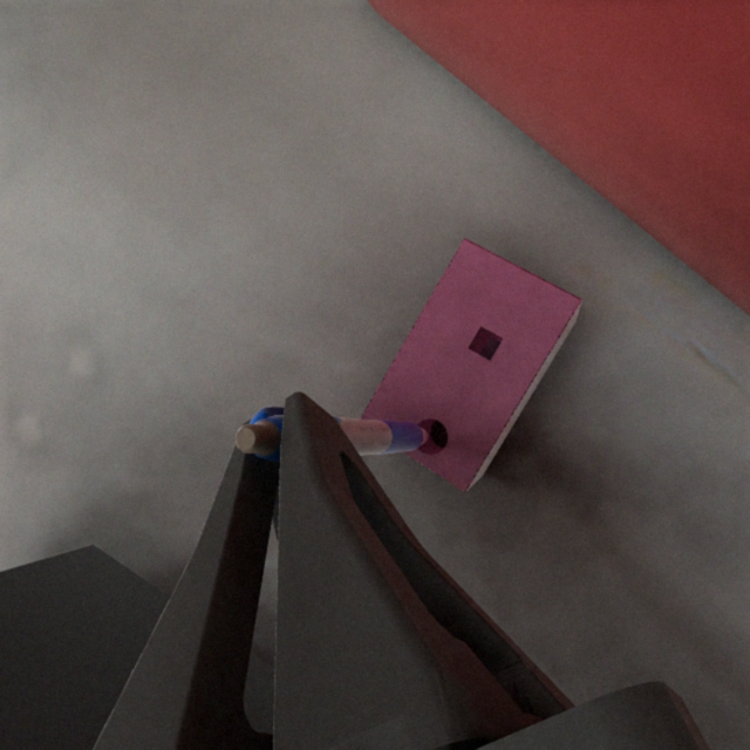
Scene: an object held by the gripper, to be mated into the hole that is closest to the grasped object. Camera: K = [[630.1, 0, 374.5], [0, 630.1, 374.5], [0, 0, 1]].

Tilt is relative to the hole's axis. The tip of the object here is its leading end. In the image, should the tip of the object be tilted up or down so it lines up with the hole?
up
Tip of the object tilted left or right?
Right
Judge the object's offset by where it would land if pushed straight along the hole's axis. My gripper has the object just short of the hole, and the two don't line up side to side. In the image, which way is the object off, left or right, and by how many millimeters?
Left, 2.2 mm
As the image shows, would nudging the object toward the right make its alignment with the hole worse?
No
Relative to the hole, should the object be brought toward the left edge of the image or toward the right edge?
It should be brought toward the right edge.
